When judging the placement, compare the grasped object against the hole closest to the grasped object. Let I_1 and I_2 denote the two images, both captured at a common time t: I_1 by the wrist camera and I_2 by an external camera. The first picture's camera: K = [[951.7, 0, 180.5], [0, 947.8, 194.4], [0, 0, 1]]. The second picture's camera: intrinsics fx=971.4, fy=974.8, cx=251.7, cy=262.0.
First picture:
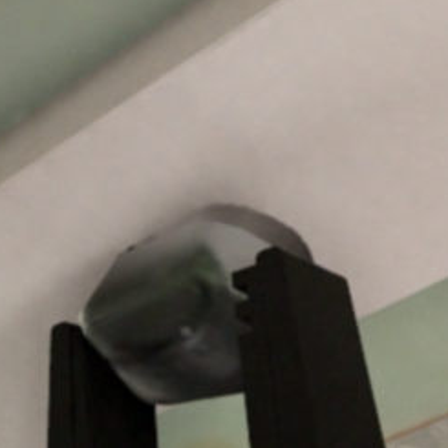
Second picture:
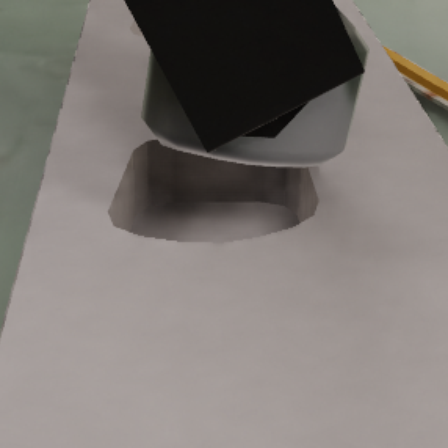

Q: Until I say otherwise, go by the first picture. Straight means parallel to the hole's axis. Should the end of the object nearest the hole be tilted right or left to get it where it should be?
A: left

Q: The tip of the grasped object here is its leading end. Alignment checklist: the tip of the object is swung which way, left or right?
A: right

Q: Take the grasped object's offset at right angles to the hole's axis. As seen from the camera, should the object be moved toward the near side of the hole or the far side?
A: far

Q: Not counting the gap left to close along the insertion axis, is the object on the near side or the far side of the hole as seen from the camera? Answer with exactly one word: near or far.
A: near
